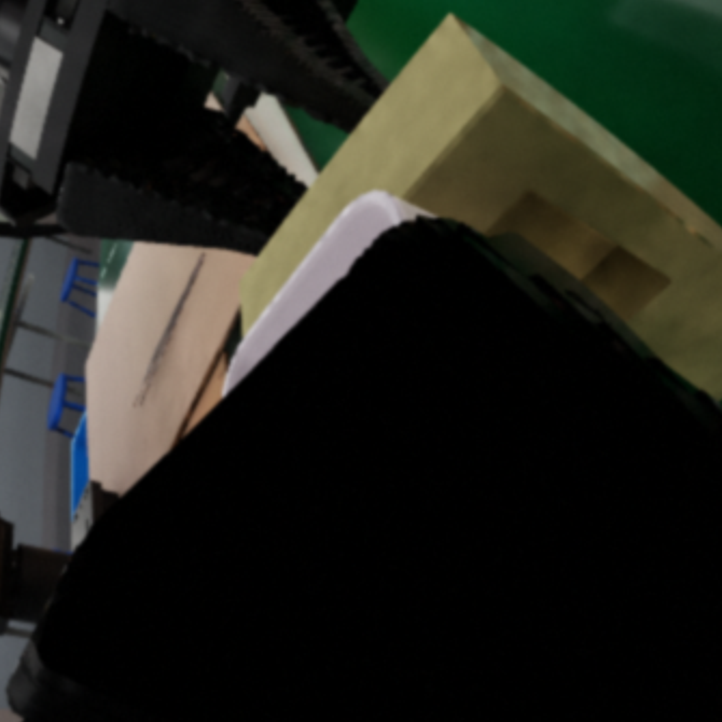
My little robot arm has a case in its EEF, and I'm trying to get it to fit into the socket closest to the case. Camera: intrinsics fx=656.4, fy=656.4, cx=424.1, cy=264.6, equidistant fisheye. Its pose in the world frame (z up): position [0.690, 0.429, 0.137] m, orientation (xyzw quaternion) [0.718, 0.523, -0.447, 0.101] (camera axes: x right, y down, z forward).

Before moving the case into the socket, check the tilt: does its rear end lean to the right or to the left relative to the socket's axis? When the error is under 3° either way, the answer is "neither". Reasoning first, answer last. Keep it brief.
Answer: Leading end at (404, 320)
10 mm back along its center line: (419, 371)
If it were straight, that would be at (419, 371)
The difference has a component of 0.4 px to the right
At about 6.84 px/mm, that's 0.4 / 6.84 = 0.1 mm
Its rear end leans asin(0.1 / 10) = 1° that way, so its leading end points to the left
Answer: neither
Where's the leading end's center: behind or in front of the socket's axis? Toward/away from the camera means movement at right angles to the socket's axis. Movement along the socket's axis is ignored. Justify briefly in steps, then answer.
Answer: Leading end at (404, 320), socket at (518, 327)
Gap along the axis ≈ 3.9 mm
Pushed straight in, it lands at (398, 302)
Its miss has a component of 65.5 px toward the viewer
Scale that way ≈ 3.67 px/mm
Offset = 65.5 / 3.67 = 17.8 mm
Answer: in front
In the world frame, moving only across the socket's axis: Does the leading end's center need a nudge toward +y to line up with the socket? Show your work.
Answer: Move to the right ≈ 17.5 mm, along [-0.24, 0.79, -0.57]
Move away from the viewer ≈ 17.9 mm, along [0.16, -0.54, -0.82]
y: 17.5 × 0.79 + 17.9 × -0.54 = 4.2 mm
Answer: yes
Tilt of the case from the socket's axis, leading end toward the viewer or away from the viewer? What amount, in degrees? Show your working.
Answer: If it were straight, the case would be seen about 50° from end-on
It's seen about 50° from end-on
Its rear end leans 50 - 50 = 0°
Answer: 0°
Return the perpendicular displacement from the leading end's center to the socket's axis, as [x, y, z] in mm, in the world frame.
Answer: [-1.2, 4.1, -24.7]
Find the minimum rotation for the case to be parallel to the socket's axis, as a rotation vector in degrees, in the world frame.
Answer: [0, 0, 0]
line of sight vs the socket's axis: 54°
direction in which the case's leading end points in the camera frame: [-0.24, -0.68, 0.69]
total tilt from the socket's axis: 1°
